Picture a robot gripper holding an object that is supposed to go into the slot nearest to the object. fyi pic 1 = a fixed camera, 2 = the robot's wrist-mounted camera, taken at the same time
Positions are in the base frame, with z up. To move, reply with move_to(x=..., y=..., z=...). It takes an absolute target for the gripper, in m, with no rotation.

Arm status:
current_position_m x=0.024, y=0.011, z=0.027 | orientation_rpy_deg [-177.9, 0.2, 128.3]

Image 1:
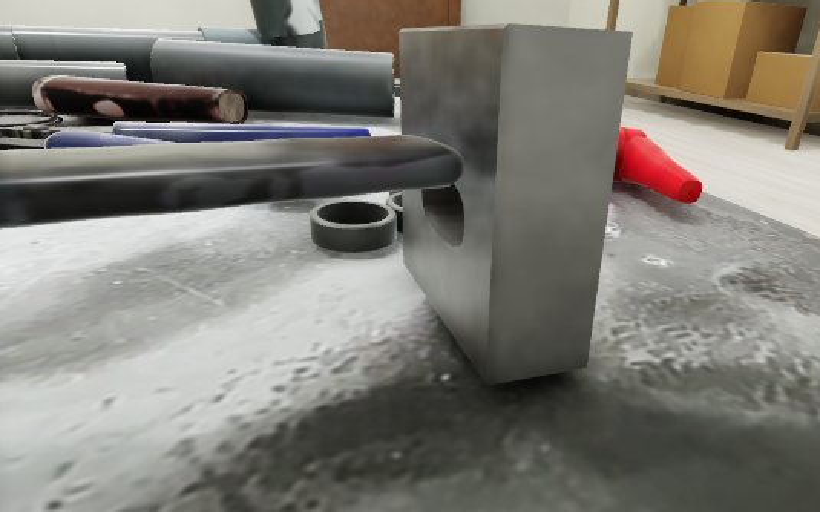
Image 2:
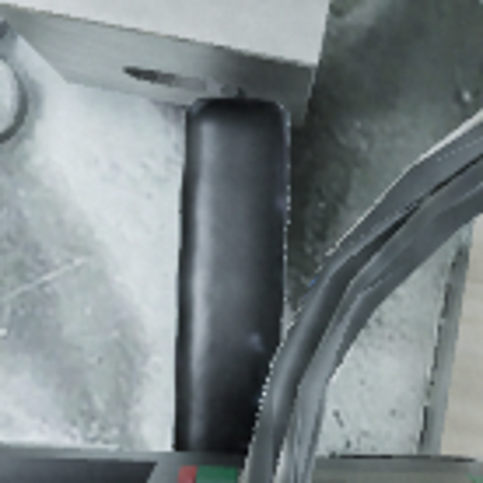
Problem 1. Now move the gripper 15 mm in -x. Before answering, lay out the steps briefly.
Now at x=0.024, y=0.011, z=0.027
Move by x=-0.015, y=0.000, z=0.000
x: 0.024 - 0.015 = 0.009
y: 0.011 + 0.000 = 0.011
z: 0.027 + 0.000 = 0.027
Answer: move_to(x=0.009, y=0.011, z=0.027)
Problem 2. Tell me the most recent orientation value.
[-177.9, 0.2, 128.3]
